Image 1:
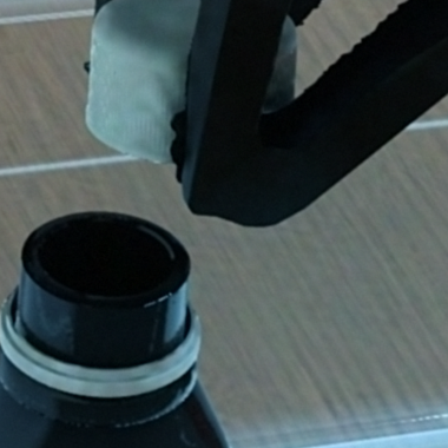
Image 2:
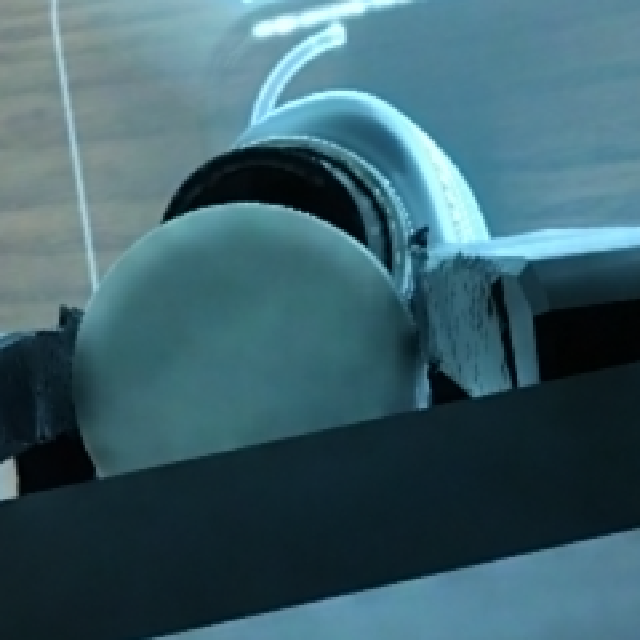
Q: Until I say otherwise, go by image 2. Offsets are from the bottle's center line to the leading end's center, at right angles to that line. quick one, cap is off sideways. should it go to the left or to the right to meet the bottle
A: to the left

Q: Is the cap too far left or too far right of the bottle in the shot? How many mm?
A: Right, 5.9 mm

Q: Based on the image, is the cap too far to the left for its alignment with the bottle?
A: No

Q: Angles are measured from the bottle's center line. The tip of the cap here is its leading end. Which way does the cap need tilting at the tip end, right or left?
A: Right

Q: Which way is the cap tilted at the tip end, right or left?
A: Left

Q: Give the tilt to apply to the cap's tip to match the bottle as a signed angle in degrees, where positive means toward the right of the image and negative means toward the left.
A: +9°

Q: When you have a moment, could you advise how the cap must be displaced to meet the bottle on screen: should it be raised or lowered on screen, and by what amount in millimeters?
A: Raised, 11.3 mm

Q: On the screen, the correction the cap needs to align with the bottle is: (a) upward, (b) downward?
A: (a) upward
